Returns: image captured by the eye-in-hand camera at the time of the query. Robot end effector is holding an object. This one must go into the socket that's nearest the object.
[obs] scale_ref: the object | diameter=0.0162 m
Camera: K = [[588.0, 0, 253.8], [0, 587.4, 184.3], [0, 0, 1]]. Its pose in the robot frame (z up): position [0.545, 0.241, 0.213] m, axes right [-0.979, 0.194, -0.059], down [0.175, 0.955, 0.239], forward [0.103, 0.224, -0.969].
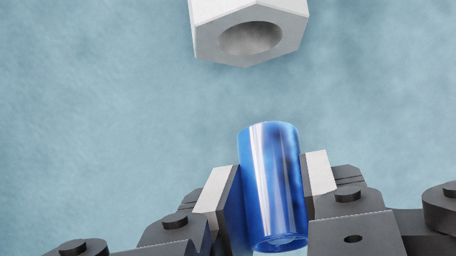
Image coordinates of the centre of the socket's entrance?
(250, 39)

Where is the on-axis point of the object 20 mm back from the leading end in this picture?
(276, 206)

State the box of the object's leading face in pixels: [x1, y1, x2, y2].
[236, 120, 297, 148]

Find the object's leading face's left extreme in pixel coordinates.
(236, 139)

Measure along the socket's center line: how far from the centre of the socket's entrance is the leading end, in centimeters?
3.14 cm

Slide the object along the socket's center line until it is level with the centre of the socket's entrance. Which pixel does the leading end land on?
(250, 29)

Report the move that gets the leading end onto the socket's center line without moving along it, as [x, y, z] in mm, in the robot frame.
[0.8, 2.3, -4.4]

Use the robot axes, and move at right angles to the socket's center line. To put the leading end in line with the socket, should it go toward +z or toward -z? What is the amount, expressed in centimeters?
0.44 cm -z

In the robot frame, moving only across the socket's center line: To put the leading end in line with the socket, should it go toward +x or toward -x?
+x

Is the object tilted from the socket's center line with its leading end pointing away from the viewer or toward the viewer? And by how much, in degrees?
6.8 degrees away

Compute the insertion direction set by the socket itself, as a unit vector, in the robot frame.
[0.00, -0.88, -0.47]

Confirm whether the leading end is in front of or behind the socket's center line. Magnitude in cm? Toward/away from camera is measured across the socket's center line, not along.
0.50 cm in front

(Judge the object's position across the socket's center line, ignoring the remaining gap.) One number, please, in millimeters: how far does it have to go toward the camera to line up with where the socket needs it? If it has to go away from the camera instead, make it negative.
-5.0 mm

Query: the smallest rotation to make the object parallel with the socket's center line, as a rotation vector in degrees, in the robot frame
[-7, 0, 1]

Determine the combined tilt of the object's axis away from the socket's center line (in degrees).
6.9
